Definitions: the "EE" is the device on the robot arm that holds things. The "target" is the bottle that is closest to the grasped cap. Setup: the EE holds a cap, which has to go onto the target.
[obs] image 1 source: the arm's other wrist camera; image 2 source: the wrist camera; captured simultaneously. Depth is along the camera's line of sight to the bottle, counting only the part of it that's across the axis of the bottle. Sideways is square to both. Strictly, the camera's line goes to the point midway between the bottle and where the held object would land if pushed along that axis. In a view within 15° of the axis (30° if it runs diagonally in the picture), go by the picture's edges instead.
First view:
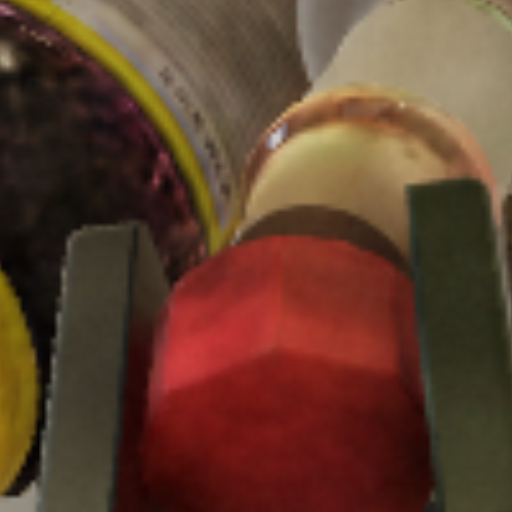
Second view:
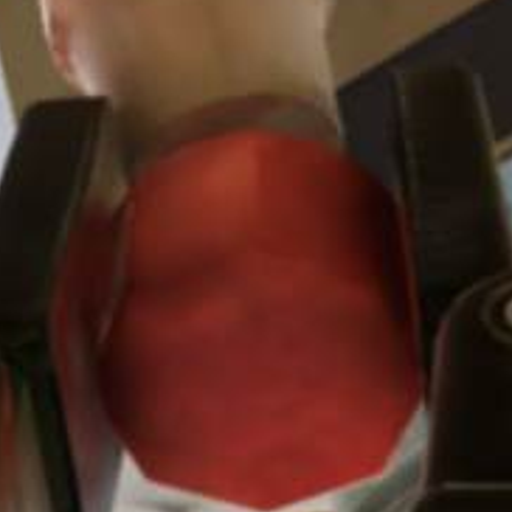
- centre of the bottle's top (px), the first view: [318, 296]
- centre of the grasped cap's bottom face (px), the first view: [296, 348]
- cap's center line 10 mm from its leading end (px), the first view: [293, 429]
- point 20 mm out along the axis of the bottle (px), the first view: [256, 401]
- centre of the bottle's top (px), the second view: [237, 169]
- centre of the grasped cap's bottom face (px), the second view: [257, 260]
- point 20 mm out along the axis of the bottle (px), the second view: [294, 372]
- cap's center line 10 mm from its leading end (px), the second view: [257, 346]
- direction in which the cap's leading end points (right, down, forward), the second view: [0.04, -0.50, 0.86]
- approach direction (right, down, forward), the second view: [-0.18, -0.68, 0.71]
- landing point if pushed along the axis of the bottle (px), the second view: [231, 167]
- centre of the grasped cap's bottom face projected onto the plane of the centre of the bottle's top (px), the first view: [323, 300]
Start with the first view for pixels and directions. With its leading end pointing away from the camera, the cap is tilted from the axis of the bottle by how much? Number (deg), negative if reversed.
-7
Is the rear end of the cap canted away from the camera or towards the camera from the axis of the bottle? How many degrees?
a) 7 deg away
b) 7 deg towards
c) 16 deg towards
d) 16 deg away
a
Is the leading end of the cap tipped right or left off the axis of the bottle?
left
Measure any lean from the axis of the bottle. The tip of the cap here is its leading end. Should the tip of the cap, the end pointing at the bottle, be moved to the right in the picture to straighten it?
Yes
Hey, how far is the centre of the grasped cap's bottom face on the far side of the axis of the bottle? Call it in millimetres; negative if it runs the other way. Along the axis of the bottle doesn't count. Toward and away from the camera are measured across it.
0
